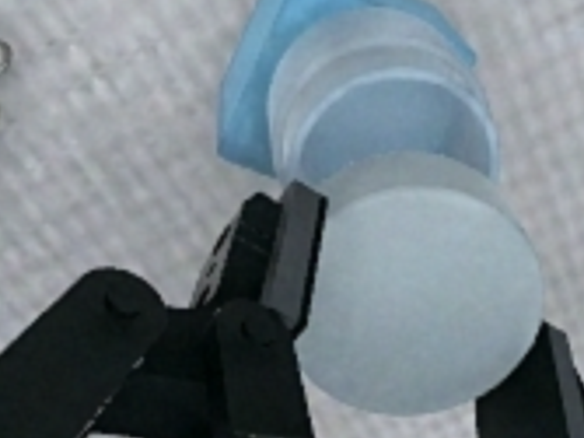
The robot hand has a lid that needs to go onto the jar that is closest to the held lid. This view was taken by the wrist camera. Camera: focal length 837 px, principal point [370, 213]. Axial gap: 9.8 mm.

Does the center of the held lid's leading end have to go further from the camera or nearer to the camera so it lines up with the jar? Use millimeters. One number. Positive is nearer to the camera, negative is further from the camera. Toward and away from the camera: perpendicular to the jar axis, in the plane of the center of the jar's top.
15.1

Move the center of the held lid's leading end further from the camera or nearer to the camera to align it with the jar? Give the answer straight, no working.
nearer

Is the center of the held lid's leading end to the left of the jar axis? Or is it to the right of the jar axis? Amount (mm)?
left, 5.1 mm

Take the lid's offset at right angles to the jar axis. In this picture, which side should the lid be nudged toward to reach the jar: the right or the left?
It should be nudged toward the right.
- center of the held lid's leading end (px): [403, 263]
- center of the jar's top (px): [396, 173]
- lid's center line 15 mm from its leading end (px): [411, 302]
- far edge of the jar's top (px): [427, 260]
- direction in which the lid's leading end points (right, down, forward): [-0.07, -0.43, 0.90]
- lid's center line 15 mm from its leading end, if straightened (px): [417, 304]
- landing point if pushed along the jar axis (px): [395, 240]
